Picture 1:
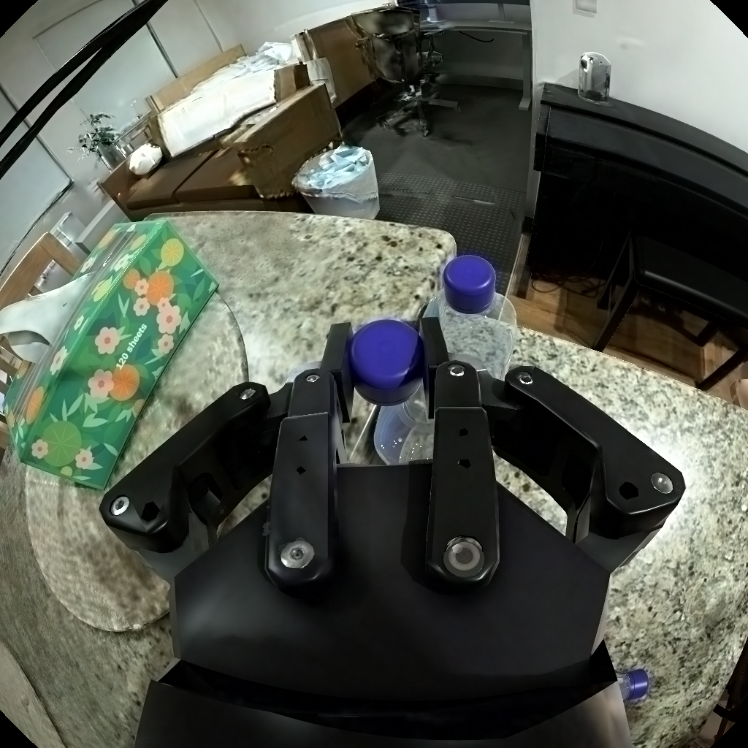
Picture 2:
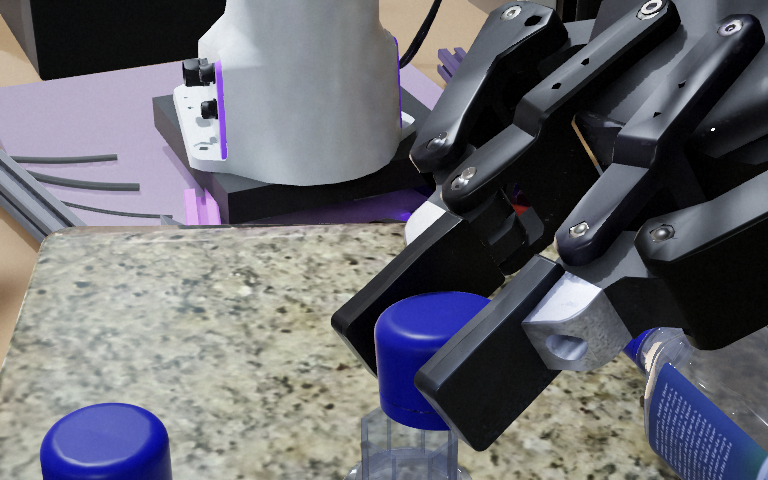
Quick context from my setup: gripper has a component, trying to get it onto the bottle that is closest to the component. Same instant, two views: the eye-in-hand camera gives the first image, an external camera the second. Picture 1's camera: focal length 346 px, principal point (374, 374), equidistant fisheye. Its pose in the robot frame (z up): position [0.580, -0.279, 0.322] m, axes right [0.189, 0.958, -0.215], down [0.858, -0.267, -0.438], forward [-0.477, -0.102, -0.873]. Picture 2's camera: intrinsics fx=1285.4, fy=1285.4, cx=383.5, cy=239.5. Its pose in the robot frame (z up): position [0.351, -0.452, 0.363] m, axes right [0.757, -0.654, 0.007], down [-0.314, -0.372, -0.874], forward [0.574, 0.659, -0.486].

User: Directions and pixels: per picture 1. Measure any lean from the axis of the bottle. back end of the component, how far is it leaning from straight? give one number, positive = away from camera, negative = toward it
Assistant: -2.4°
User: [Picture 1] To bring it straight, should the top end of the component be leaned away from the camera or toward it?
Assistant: Lean it 2.4 degrees away from the camera.
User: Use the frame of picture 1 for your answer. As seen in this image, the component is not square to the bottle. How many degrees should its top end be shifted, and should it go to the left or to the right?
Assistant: 9.6 degrees, to the left
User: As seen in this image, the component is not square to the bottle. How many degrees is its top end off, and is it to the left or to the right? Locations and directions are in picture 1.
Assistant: 9.6 degrees, to the right
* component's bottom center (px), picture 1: (386, 373)
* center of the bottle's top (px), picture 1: (425, 386)
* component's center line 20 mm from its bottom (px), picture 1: (386, 348)
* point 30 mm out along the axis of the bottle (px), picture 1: (419, 354)
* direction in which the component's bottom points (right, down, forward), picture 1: [0.04, 0.45, 0.89]
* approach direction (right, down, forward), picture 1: [0.21, 0.44, 0.87]
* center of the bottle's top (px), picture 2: (409, 428)
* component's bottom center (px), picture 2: (446, 398)
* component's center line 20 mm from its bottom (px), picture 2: (440, 315)
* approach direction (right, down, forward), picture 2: [-0.01, 0.87, 0.49]
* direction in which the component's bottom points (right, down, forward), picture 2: [0.08, 0.93, 0.35]
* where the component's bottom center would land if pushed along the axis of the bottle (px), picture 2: (444, 462)
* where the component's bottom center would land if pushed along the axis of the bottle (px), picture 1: (393, 390)
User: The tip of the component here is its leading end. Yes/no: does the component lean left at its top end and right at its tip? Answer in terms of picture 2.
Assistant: yes
